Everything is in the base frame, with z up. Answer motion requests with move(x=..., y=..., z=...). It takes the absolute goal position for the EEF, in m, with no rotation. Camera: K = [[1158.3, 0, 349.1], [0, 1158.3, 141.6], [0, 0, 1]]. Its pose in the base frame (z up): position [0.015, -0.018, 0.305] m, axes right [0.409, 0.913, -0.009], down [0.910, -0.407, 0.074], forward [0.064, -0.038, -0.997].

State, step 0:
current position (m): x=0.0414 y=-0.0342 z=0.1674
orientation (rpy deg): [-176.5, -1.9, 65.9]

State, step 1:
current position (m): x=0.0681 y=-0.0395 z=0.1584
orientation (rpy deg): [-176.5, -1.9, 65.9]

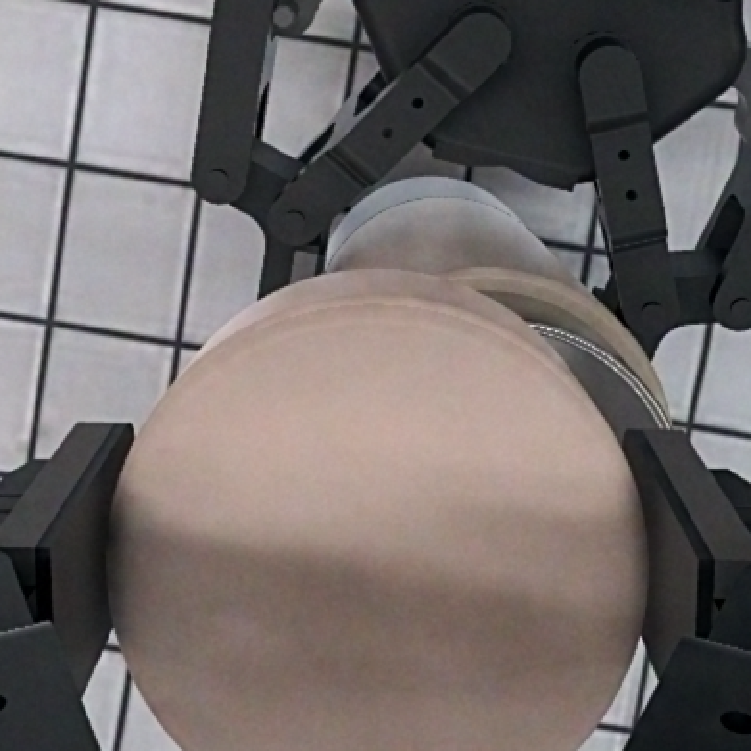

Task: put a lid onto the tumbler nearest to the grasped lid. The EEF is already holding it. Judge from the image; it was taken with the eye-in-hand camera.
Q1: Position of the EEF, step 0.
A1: x=0.0414 y=-0.0342 z=0.1674
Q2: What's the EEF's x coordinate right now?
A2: 0.0681
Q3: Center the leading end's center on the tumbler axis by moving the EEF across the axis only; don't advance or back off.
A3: move(x=0.0807, y=-0.0254, z=0.1584)
